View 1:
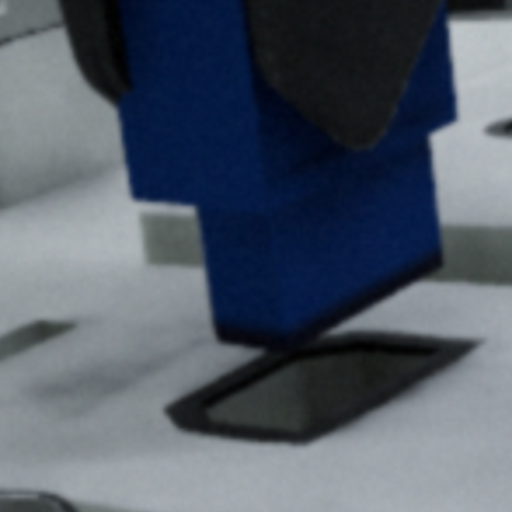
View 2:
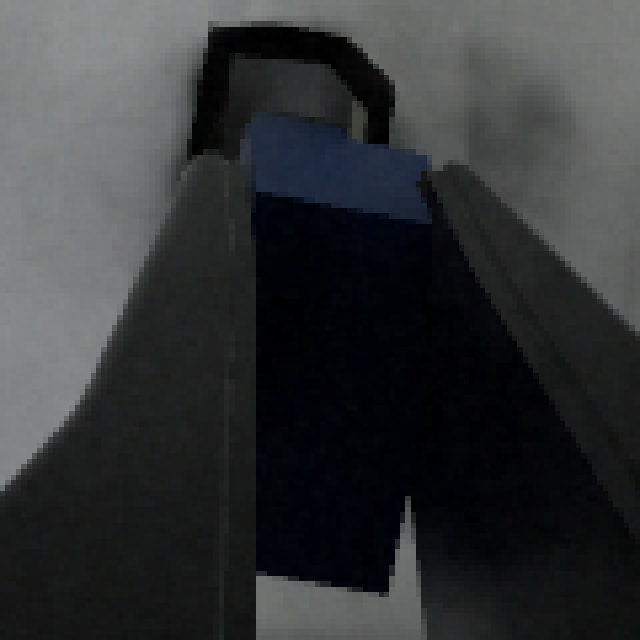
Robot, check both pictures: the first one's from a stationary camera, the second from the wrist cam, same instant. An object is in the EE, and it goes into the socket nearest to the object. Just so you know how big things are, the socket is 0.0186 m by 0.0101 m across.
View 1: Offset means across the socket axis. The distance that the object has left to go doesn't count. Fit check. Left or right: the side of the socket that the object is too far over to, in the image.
Right

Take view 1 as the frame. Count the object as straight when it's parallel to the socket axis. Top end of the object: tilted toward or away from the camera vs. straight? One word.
toward

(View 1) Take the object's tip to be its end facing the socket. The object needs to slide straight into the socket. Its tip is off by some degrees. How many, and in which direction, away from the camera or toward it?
4.1 degrees, away from the camera.

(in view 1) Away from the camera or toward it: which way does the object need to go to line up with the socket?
toward

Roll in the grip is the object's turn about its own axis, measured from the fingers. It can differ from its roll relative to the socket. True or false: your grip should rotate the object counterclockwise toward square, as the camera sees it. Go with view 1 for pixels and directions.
True

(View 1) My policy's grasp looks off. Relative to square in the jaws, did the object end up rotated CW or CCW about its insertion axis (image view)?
CW

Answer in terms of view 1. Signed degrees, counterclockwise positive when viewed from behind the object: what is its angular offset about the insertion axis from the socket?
-5.3

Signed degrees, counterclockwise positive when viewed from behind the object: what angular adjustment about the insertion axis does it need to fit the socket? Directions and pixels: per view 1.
+5.3

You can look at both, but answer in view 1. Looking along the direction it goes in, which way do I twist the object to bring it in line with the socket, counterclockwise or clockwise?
Twist it 5.3° counterclockwise.
